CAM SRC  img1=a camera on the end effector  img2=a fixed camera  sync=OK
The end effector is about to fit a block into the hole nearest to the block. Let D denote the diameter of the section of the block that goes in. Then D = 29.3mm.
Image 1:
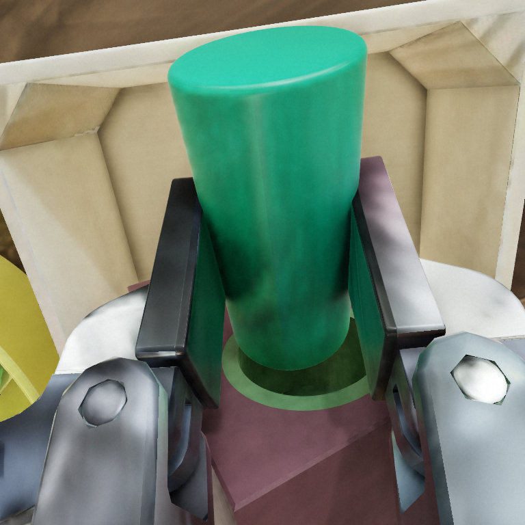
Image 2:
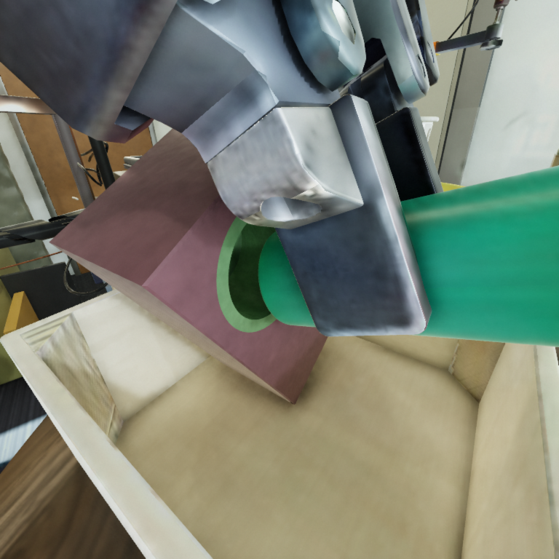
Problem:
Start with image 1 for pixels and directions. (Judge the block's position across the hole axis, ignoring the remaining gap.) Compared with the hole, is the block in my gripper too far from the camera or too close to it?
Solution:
It's too far from the camera.
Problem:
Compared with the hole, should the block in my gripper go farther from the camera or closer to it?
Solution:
It should go closer to the camera.
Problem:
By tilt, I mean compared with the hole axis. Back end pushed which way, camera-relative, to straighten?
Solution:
Away from the camera.
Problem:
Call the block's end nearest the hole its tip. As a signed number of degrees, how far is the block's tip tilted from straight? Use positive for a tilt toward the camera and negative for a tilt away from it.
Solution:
-19°
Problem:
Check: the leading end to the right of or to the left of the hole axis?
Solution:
Left
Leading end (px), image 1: (290, 320)
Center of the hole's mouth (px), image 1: (306, 346)
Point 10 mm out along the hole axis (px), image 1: (303, 310)
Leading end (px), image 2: (290, 276)
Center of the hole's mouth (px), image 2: (269, 264)
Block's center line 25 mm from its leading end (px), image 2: (371, 269)
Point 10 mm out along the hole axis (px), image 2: (298, 272)
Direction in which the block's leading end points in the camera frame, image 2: [-0.75, 0.06, 0.66]
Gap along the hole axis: 5.0 mm
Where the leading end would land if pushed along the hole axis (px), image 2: (277, 272)
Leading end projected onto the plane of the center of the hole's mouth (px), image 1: (292, 337)
